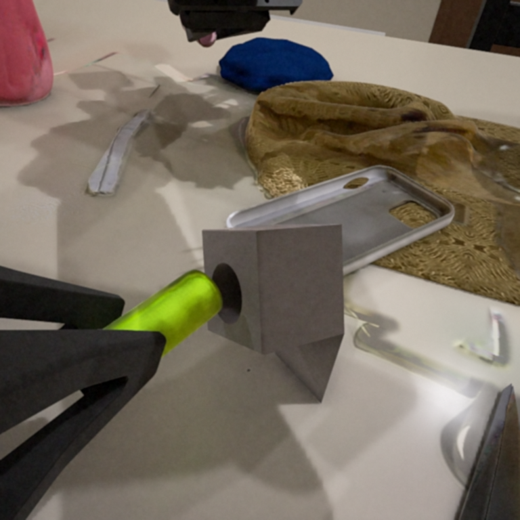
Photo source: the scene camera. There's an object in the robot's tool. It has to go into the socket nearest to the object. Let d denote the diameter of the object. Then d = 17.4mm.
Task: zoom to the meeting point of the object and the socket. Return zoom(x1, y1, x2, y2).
zoom(140, 240, 310, 410)
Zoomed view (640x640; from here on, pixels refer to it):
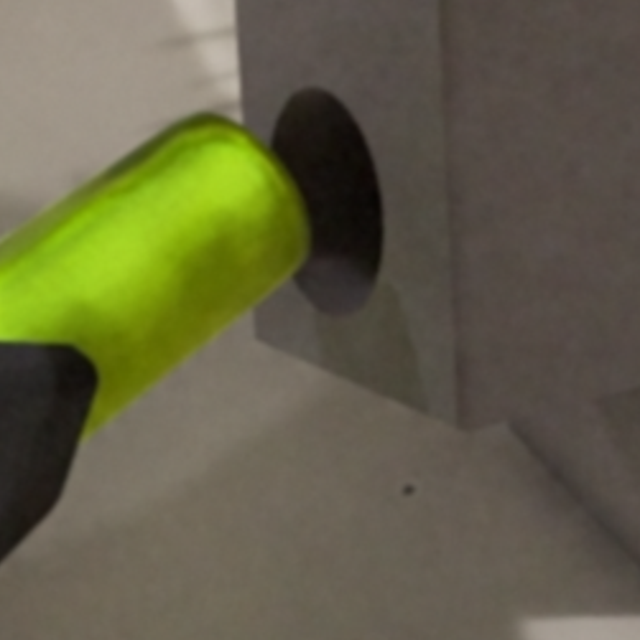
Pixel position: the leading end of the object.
[250, 186]
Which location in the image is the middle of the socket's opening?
[322, 202]
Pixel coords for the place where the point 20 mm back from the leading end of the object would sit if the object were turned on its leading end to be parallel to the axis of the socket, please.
[34, 218]
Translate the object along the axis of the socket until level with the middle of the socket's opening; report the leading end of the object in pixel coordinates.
[321, 175]
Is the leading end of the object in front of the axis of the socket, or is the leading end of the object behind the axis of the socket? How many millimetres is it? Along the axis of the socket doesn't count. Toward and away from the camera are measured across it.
In front, 0.6 mm
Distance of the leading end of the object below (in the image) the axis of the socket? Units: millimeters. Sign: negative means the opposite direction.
-2.5
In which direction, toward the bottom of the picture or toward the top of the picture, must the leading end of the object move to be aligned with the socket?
Down
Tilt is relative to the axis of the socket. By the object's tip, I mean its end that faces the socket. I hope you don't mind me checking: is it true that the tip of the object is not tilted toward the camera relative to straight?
Yes
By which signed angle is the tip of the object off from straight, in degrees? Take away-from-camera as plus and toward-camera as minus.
+3°
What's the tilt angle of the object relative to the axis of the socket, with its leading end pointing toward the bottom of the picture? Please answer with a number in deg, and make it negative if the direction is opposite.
-25
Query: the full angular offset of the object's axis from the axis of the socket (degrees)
25 degrees
